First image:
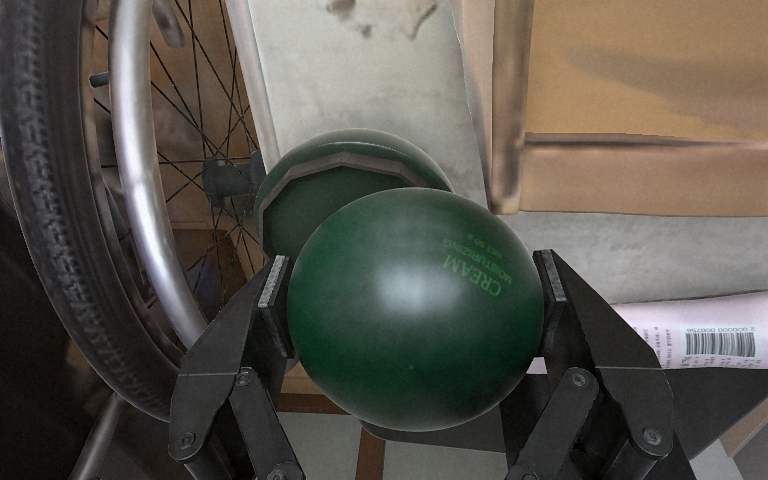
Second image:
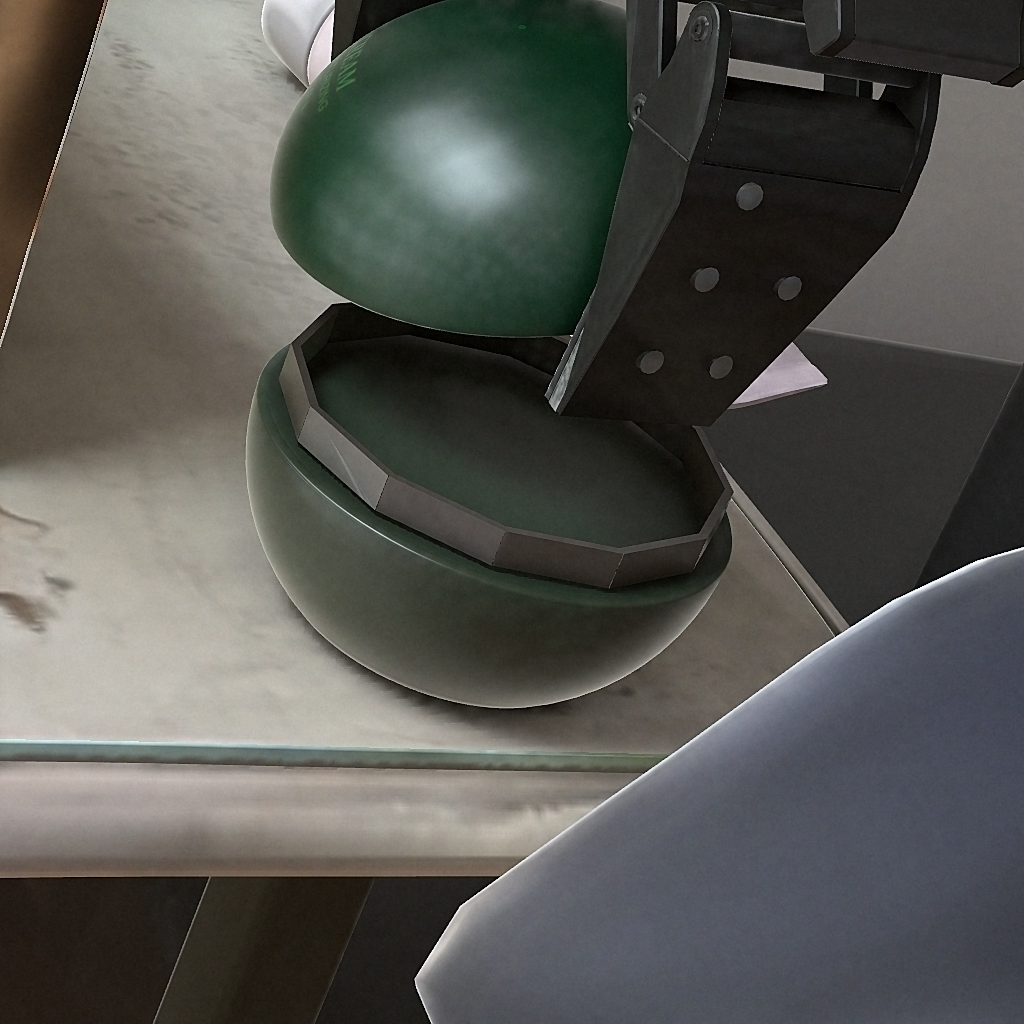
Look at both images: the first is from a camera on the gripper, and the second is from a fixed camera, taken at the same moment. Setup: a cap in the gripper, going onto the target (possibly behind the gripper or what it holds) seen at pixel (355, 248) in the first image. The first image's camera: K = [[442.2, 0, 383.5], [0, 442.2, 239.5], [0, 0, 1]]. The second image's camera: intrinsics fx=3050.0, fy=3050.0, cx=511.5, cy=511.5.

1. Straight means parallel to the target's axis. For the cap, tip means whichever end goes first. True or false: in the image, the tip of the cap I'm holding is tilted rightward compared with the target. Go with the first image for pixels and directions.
True
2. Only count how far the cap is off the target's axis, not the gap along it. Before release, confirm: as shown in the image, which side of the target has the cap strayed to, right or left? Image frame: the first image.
Right
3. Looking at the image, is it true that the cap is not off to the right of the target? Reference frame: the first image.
No
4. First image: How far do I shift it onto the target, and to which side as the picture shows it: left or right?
20.9 mm to the left
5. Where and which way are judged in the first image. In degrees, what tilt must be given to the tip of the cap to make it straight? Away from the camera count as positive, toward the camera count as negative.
-21°
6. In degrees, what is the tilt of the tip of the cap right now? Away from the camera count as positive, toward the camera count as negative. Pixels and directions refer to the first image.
+21°
